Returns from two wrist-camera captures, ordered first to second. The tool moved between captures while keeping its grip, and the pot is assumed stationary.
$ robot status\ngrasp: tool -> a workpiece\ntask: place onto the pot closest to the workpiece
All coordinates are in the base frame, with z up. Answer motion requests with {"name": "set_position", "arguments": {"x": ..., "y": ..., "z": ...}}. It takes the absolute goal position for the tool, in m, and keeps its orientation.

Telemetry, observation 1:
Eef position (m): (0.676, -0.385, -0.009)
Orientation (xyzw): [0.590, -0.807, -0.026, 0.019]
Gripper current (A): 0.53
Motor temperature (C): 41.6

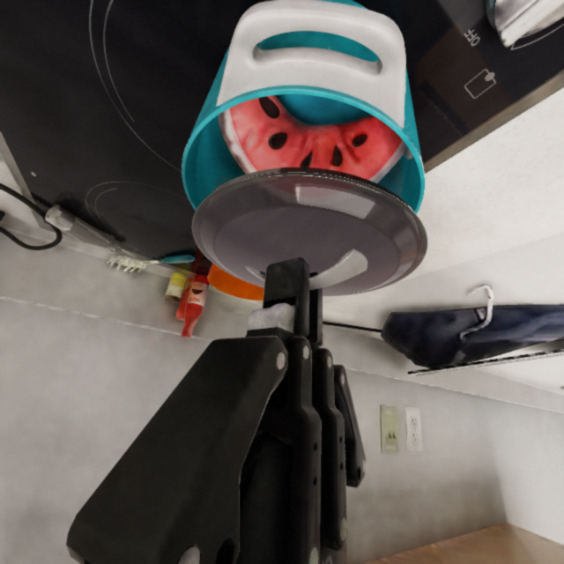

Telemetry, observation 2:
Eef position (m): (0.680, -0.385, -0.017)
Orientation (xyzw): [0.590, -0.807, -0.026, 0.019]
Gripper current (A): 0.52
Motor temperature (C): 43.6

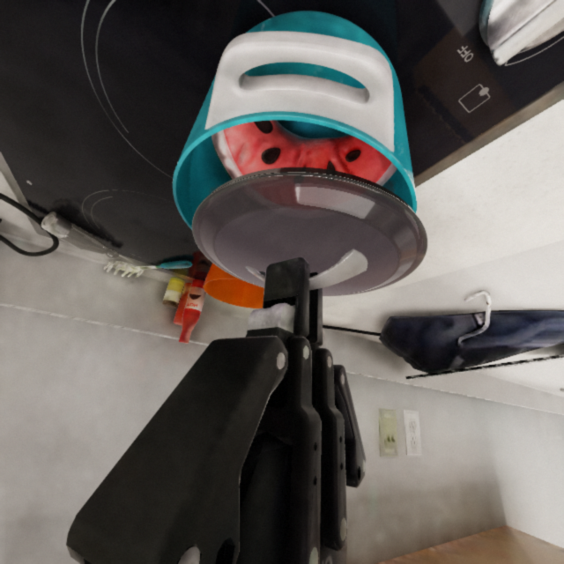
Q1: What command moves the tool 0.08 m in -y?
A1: {"name": "set_position", "arguments": {"x": 0.680, "y": -0.465, "z": -0.017}}

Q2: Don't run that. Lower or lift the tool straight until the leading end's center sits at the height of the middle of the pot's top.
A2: {"name": "set_position", "arguments": {"x": 0.680, "y": -0.385, "z": -0.023}}
